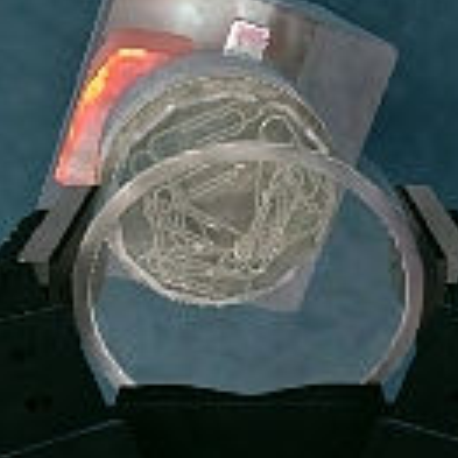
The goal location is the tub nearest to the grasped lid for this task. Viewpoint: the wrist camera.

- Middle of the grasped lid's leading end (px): [249, 263]
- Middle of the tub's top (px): [225, 202]
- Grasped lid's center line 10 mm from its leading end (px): [249, 296]
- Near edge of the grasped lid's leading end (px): [202, 120]
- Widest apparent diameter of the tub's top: 231 px
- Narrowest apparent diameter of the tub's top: 208 px
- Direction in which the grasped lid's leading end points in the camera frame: [-0.03, -0.35, 0.94]
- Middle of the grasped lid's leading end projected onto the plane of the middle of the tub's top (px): [226, 191]
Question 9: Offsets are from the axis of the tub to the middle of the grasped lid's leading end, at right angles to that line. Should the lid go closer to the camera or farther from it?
Farther
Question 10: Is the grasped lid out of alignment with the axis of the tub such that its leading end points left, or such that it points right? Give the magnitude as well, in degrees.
10° right
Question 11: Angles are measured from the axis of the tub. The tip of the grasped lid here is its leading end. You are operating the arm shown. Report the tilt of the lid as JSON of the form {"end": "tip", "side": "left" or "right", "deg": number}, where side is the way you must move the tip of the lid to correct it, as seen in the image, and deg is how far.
{"end": "tip", "side": "left", "deg": 10}
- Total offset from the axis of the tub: 3 mm
